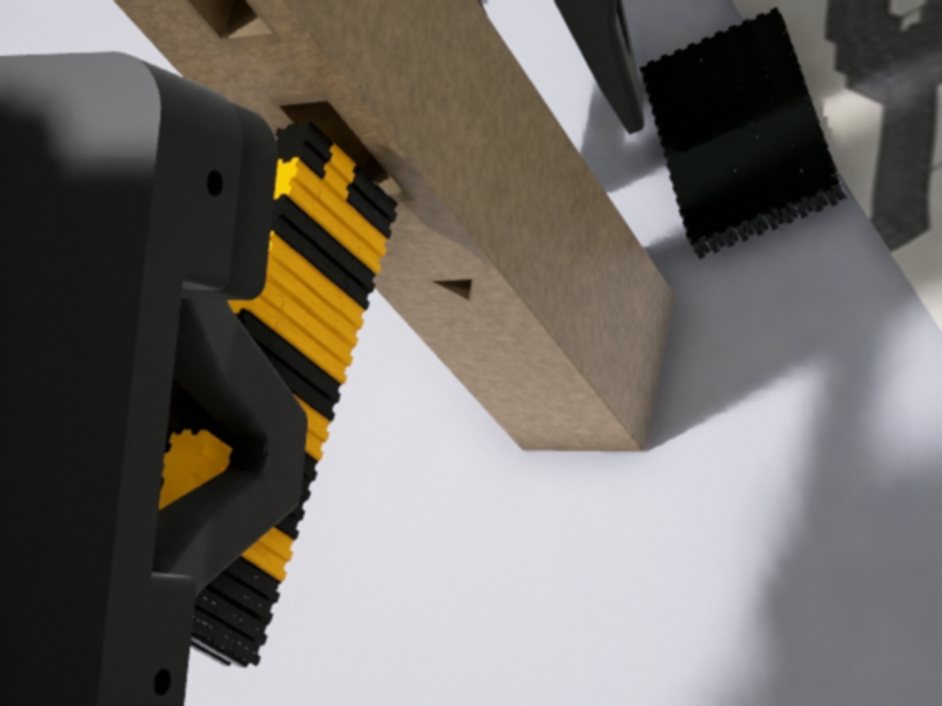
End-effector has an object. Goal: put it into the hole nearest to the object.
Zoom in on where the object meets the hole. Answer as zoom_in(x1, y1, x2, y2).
zoom_in(160, 0, 540, 380)
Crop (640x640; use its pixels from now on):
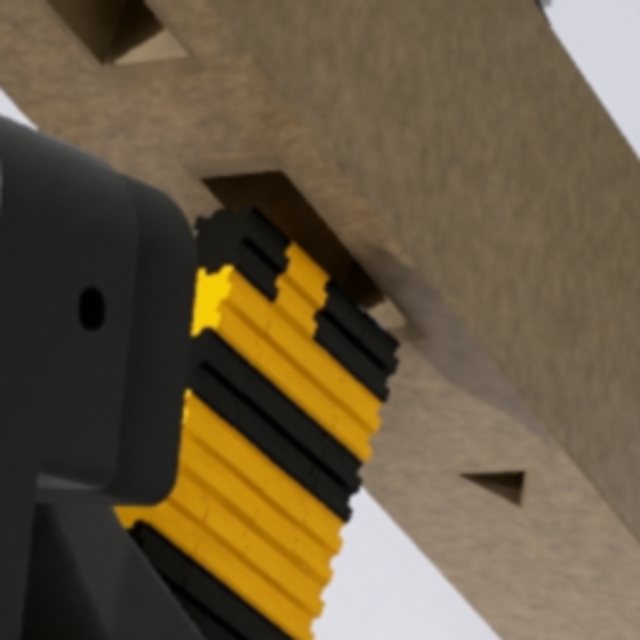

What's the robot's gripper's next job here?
Swing the object's back end 2 deg toward the viewer, pivoting on its leading end. Roll it 7 deg clockwise, as seen from its back end. Shift the object 1 mm away from the viewer. Then slide it straight in.
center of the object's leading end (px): (302, 277)
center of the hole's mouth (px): (307, 254)
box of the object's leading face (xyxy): [198, 202, 402, 347]
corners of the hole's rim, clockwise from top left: (198, 178), (282, 169), (411, 326), (330, 331)
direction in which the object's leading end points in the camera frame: [0.25, -0.88, 0.40]
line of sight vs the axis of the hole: 59 deg
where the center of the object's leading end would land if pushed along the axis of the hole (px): (310, 251)
